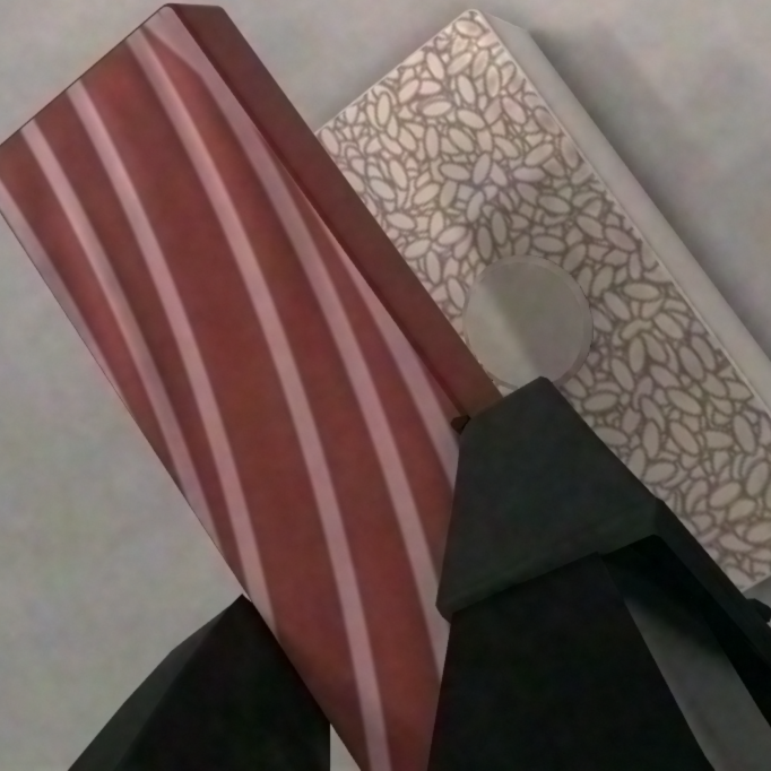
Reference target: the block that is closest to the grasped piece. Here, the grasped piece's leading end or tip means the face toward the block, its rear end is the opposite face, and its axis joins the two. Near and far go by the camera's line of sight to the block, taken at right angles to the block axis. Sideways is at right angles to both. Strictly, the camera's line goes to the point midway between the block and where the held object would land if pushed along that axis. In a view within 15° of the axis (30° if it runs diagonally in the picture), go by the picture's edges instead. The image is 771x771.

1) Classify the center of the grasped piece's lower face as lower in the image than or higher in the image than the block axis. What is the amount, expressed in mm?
2.8 mm lower

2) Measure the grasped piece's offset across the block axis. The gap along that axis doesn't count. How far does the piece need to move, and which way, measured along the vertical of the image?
2.8 mm toward the top

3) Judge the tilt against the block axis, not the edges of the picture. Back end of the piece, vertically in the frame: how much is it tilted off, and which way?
9°, down

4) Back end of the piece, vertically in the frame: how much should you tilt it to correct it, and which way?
9°, up

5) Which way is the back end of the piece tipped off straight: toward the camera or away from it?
The back end is tipped toward the camera.

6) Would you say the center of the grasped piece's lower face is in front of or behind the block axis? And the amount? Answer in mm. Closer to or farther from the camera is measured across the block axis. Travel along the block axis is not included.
4.6 mm behind

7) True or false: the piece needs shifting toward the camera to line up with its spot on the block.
True

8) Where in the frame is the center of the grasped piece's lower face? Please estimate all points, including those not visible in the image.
[363, 425]

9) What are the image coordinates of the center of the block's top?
[523, 324]

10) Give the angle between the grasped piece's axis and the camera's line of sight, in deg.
27

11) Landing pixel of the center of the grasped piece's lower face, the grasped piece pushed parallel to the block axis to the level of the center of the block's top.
[499, 361]

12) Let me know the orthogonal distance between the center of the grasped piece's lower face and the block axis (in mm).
5.3
